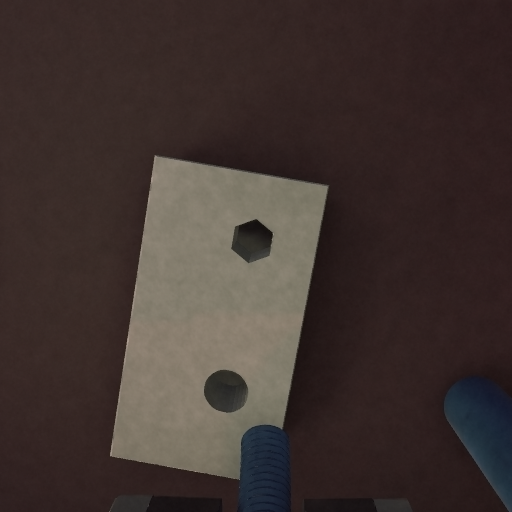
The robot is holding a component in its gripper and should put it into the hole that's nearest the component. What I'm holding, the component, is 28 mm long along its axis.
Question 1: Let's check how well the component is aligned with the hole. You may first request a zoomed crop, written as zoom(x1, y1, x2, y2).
zoom(160, 252, 420, 512)
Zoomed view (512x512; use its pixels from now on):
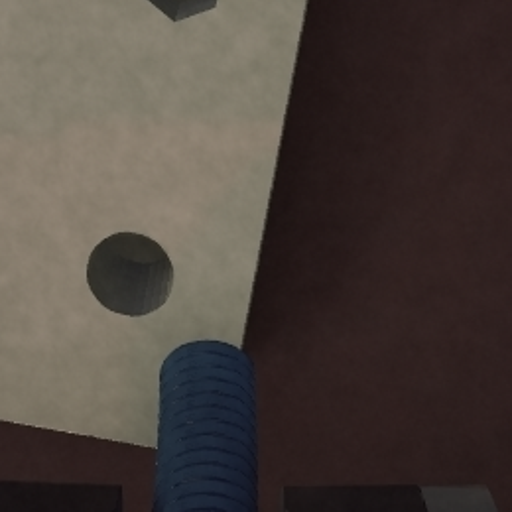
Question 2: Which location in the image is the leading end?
(207, 368)
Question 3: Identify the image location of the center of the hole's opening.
(130, 274)
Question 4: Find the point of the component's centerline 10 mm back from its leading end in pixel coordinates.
(203, 470)
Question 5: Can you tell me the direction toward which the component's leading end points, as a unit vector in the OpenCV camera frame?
[0.05, -0.51, 0.86]
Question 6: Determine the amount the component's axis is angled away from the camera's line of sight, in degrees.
48
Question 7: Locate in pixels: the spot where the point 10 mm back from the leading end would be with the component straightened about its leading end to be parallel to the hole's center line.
(205, 426)
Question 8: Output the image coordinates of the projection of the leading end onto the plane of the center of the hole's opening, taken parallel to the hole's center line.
(212, 255)
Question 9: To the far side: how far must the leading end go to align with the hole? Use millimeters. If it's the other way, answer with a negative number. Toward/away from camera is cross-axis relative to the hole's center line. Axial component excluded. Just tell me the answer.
3.3
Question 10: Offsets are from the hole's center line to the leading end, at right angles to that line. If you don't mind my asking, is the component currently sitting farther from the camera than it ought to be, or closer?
closer
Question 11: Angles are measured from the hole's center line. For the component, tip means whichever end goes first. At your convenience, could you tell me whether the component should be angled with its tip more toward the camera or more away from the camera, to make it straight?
Away
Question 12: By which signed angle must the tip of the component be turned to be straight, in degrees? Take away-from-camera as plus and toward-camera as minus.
+24°
